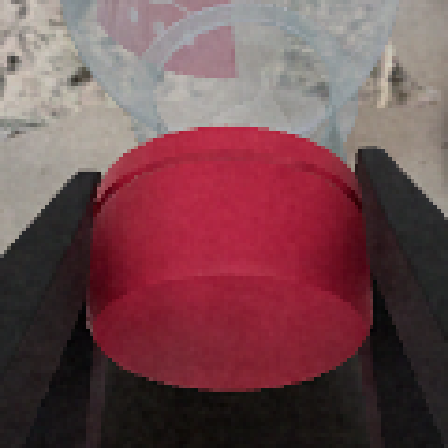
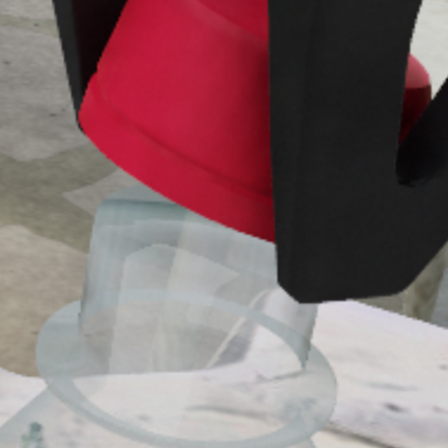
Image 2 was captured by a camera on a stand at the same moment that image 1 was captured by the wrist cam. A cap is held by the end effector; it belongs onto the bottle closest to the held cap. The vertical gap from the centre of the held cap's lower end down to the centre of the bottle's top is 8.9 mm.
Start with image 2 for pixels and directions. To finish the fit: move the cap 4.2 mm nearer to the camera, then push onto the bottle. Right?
Not yet. That move goes the wrong way. Swing the cap's back end 14° to the left and 7° nearer to the camera, pivoting on its leading end. Shift the cap 4.2 mm further from the camera. Then push it straight on.
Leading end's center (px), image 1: [229, 207]
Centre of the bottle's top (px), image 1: [251, 177]
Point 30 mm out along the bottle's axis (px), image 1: [270, 355]
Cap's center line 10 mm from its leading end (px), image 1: [229, 279]
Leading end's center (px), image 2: [222, 173]
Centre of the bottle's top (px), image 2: [212, 233]
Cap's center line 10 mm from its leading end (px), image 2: [262, 86]
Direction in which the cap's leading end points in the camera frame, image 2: [-0.40, 0.86, 0.32]
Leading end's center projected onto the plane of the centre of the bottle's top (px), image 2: [207, 250]
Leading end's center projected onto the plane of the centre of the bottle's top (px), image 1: [226, 161]
